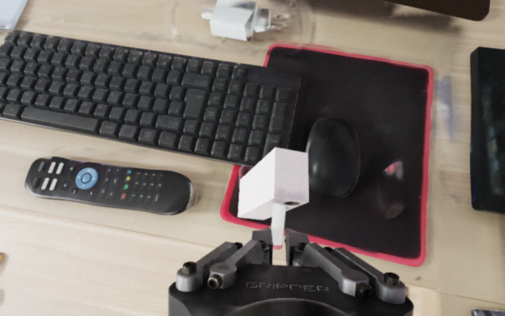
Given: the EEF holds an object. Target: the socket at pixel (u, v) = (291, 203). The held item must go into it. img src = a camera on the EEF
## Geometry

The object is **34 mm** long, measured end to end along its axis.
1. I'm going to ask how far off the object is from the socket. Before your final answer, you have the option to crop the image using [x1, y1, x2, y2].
[250, 190, 350, 290]
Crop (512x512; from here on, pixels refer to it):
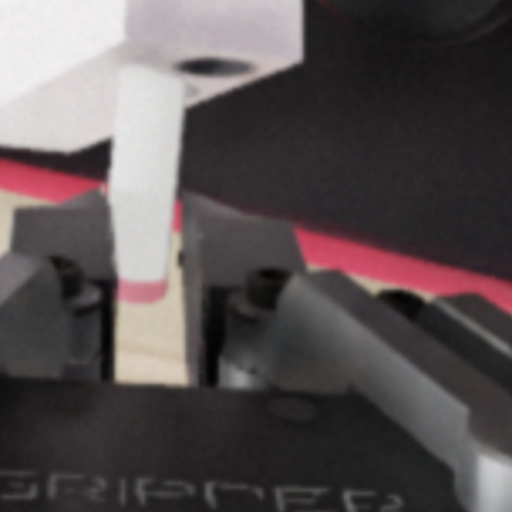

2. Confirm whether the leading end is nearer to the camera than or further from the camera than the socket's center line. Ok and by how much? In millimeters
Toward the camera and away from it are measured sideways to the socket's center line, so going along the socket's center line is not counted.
Unclear from this view: somewhere between 14 mm nearer and 3 mm nearer. A closer look or another angle would help.

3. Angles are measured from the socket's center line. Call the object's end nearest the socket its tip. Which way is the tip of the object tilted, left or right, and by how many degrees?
Right, 5 degrees

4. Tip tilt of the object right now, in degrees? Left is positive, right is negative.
-5°

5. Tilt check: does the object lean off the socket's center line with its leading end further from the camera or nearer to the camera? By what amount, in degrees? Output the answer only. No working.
15° nearer

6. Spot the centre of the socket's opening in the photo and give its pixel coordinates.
x=214, y=67

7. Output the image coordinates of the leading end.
x=154, y=68

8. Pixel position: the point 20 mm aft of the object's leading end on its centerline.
x=140, y=203

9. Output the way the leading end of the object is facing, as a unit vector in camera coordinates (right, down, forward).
[0.11, -0.99, 0.10]

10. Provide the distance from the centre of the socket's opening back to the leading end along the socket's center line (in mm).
2

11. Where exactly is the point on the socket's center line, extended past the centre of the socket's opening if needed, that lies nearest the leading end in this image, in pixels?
x=214, y=79
